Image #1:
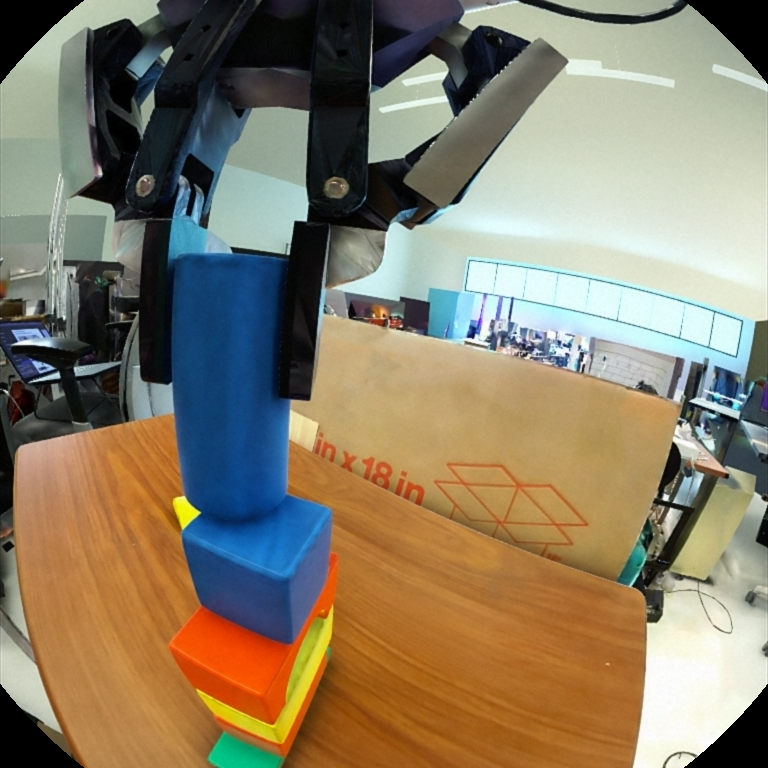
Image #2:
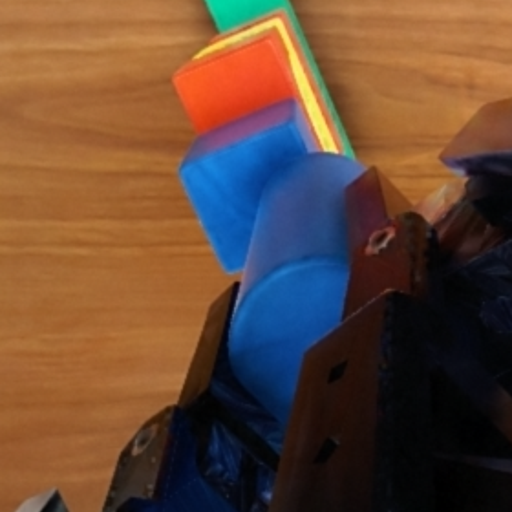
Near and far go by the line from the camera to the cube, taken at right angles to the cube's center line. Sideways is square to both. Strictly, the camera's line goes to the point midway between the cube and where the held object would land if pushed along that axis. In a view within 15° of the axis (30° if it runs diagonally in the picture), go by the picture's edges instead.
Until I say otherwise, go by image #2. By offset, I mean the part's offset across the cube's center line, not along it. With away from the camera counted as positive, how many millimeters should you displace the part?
-1.6 mm

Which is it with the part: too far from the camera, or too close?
Too far from the camera, 1.6 mm.

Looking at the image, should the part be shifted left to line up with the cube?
Yes

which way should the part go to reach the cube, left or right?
left
